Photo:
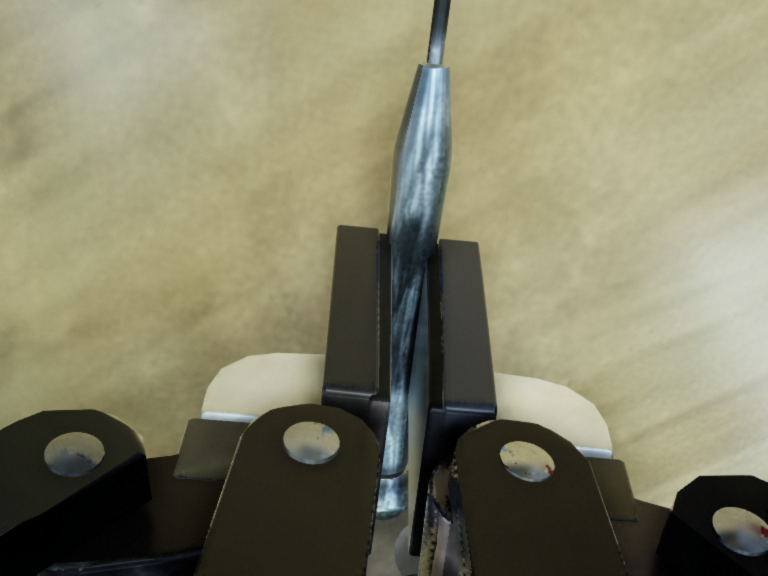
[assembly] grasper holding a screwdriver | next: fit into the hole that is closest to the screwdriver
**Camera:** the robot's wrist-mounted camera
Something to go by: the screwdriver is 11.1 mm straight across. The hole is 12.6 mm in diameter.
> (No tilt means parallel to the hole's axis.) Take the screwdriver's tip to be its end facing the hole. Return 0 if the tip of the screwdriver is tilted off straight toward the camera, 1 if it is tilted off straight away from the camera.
0

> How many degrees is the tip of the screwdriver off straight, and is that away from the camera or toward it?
17.7°, toward the camera

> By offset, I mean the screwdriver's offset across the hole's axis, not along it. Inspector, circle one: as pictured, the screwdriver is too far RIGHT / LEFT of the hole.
Left

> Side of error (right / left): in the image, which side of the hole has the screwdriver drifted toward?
Left

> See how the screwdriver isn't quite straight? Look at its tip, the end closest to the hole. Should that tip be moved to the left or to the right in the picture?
Left

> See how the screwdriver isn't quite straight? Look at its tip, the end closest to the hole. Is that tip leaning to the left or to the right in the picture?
Right

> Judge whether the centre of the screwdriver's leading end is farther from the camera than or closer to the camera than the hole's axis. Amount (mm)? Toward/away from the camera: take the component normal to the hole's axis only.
farther, 4.3 mm

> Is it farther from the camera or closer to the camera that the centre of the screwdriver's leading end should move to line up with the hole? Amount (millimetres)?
closer, 4.3 mm
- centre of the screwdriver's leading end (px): (377, 502)
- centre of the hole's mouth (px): (436, 554)
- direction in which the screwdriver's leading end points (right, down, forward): [-0.10, 0.90, 0.43]
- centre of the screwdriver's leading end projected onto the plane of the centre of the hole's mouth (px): (375, 513)
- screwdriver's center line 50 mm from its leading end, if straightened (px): (420, 255)
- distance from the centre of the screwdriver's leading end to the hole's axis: 11.1 mm
